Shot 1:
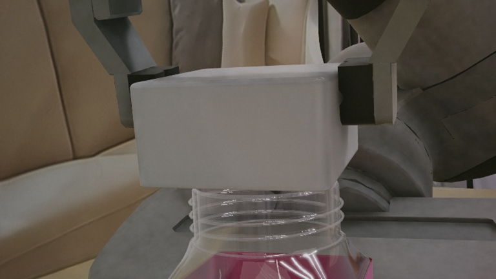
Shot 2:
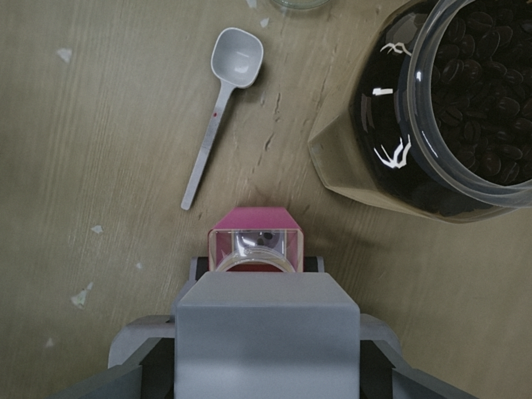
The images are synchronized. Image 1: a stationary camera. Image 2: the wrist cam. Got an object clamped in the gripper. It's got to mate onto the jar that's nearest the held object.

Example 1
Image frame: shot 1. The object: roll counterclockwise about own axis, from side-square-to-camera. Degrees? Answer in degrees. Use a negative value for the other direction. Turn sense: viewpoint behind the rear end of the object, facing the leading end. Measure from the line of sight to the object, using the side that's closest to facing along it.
-18
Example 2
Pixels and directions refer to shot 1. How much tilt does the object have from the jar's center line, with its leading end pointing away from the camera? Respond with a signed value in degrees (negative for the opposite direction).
6
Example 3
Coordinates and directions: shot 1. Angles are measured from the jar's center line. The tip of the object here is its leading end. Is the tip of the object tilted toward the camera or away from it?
away
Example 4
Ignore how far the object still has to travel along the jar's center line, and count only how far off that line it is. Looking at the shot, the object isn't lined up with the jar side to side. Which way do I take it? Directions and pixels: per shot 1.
Right
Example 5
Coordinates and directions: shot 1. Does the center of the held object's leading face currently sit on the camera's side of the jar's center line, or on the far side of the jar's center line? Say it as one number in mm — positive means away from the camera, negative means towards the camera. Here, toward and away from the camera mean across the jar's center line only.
12.6
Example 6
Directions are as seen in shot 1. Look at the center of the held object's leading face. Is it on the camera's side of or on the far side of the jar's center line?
Far side
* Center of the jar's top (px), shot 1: x=264, y=182
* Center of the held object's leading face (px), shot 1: x=258, y=166
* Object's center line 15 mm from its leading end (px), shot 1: x=255, y=119
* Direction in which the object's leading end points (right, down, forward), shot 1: [0.06, 0.98, 0.18]
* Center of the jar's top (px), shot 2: x=254, y=305
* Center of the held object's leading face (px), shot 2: x=266, y=335
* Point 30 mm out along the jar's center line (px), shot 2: x=250, y=363
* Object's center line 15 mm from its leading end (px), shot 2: x=266, y=361
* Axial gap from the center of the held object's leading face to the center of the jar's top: 3.4 mm
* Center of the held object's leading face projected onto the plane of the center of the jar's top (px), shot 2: x=266, y=330
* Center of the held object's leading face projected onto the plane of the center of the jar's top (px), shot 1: x=258, y=177
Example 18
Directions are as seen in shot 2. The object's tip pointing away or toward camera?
away
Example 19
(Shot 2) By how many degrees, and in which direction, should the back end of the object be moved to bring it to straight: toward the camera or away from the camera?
6°, away from the camera
